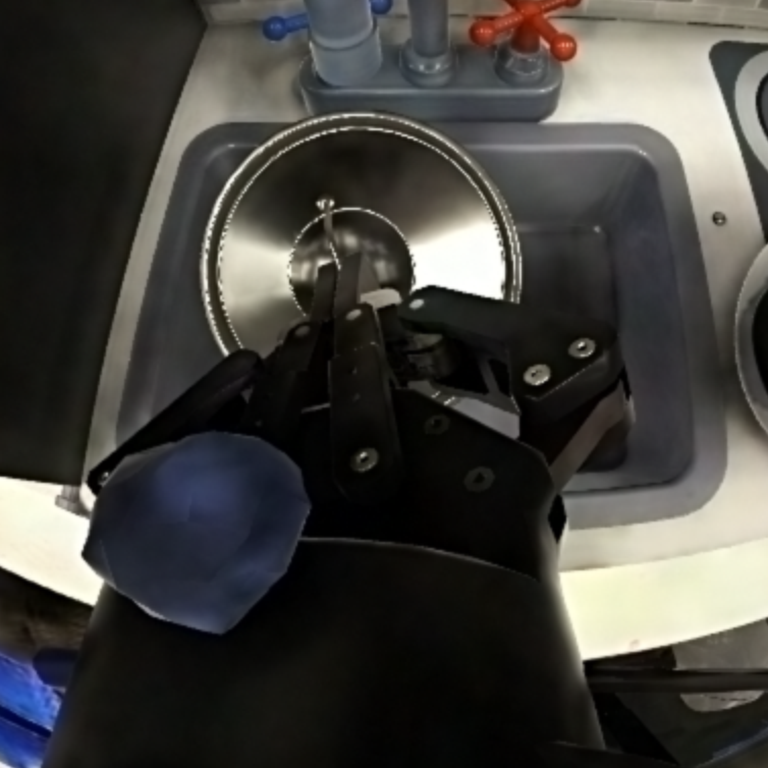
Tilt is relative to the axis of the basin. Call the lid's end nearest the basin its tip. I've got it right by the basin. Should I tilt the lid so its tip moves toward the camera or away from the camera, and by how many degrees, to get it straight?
Tip toward the camera, 20.0°

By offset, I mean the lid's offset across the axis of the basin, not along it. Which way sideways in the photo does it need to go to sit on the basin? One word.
right

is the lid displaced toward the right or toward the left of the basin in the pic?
toward the left

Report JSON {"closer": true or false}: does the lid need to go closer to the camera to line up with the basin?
{"closer": true}

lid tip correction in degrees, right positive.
-8.4

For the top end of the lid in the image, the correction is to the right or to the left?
right
